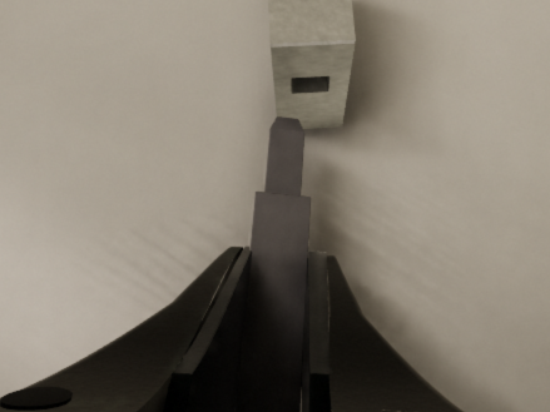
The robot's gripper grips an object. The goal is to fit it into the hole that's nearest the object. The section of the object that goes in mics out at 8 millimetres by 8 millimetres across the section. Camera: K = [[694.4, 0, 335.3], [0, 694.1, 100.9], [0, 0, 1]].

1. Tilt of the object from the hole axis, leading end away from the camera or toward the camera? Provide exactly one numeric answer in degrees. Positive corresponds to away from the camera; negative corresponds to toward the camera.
6
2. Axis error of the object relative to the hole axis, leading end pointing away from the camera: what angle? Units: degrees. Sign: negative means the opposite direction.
6
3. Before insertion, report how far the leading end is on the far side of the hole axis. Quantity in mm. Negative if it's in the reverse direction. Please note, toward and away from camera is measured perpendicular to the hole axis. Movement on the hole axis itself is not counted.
4.8
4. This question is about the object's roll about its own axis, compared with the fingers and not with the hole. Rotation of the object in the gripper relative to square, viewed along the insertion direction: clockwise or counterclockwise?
Clockwise
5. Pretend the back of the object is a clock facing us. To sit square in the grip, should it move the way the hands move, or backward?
It should move backward, 8°.
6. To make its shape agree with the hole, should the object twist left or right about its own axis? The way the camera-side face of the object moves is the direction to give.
Left
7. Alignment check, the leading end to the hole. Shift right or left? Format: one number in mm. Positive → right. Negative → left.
6.0
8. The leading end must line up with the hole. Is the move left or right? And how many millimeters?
6.0 mm right
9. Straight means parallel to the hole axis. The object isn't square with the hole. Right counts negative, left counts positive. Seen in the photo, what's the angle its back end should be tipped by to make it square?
-6°
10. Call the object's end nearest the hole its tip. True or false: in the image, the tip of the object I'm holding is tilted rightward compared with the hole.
True
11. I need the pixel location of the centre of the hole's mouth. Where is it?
(310, 85)
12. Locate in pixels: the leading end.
(286, 121)
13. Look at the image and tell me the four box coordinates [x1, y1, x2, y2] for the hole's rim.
[290, 76, 330, 93]
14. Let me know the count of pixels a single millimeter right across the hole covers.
4.3
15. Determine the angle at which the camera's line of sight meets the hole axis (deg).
66
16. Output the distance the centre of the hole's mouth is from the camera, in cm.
16.1 cm
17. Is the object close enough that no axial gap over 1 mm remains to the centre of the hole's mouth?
No
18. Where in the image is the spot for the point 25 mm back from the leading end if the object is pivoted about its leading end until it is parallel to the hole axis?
(291, 227)
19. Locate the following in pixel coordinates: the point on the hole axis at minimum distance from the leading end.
(312, 112)
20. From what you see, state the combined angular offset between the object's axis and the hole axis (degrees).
9
